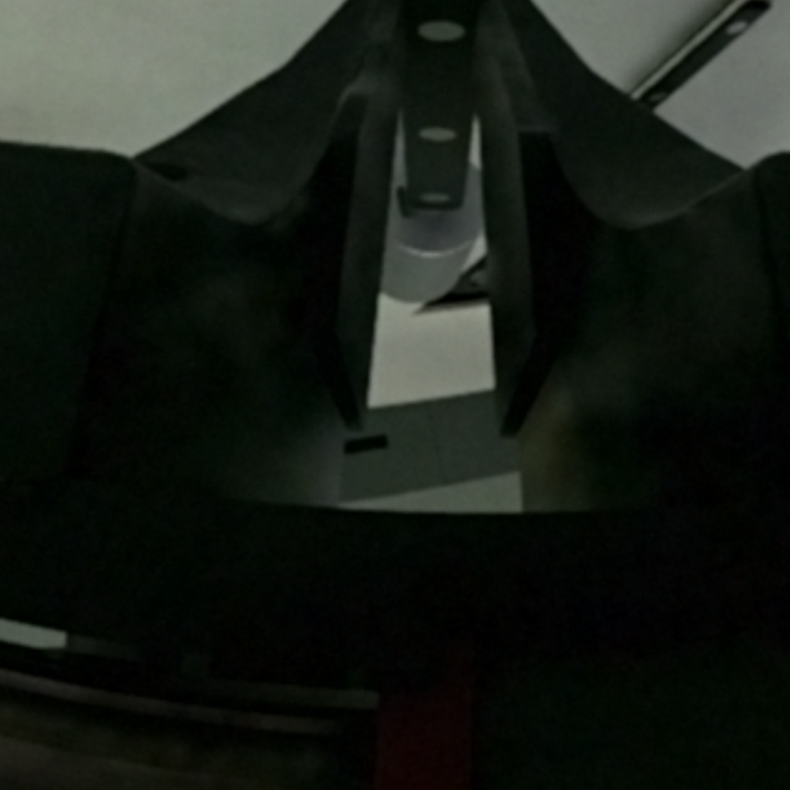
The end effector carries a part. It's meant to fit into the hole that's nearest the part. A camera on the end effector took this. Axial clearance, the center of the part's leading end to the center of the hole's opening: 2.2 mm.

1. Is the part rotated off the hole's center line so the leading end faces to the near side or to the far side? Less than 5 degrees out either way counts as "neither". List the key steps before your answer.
If it were straight, the part would be seen about 22° from end-on
It's seen about 15° from end-on
Its rear end leans 22 - 15 = 7° to the near side, so its leading end points to the far side
=> far side
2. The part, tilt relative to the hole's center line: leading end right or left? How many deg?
right, 4 degrees
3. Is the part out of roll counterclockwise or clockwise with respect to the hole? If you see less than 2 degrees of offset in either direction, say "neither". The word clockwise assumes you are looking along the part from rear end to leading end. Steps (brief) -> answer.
Across its leading end, its midline runs from (416, 199) to (453, 201)
Matched to the hole, that would run from (417, 203) to (452, 197)
So it's rolled about 14° clockwise
=> clockwise
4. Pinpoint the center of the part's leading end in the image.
(435, 200)
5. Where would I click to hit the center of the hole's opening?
(430, 197)
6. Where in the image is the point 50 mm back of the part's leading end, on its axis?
(438, 134)
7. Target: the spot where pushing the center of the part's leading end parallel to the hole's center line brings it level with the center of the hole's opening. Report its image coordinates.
(433, 203)
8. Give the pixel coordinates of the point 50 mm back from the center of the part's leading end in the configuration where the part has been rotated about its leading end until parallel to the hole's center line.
(465, 109)
